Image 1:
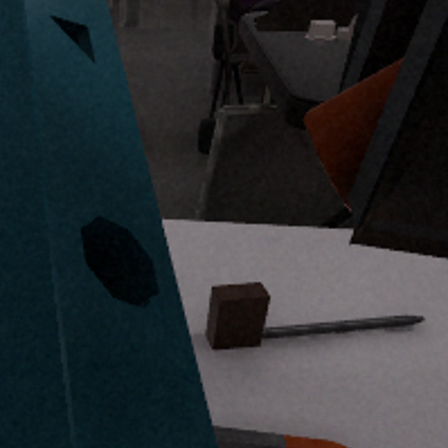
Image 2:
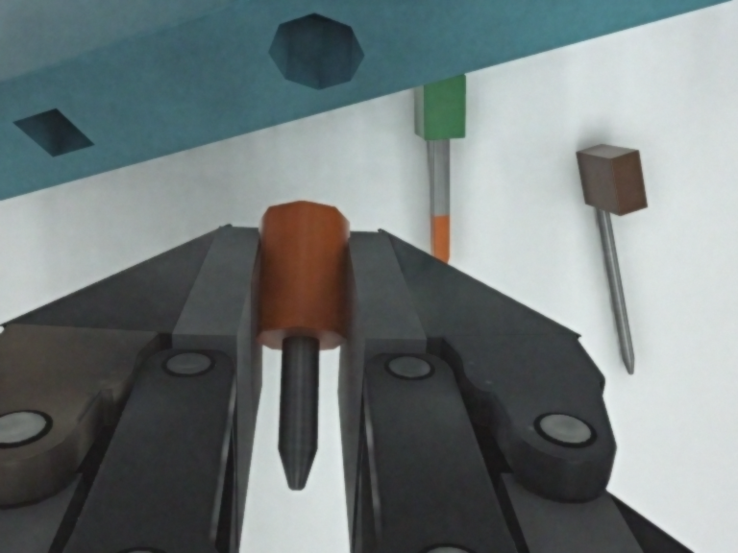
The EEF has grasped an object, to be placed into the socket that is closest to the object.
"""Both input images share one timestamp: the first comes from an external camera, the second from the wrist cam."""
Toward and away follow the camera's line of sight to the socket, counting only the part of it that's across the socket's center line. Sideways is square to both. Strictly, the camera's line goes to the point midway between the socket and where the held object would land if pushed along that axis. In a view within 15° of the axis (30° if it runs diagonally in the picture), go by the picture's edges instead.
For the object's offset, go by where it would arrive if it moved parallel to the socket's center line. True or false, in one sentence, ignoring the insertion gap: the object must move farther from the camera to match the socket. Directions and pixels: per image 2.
False, it must not move farther from the camera.
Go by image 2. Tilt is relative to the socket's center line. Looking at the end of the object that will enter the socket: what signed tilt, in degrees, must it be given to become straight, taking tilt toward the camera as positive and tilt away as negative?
-10°
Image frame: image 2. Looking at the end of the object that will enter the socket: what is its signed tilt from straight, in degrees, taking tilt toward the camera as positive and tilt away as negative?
10°
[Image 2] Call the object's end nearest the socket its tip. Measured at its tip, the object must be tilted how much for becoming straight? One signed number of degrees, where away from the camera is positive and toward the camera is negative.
+10°
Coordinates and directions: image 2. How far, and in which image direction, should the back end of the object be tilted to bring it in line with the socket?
3° to the left
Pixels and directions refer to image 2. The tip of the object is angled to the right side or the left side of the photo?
It is angled to the left side.
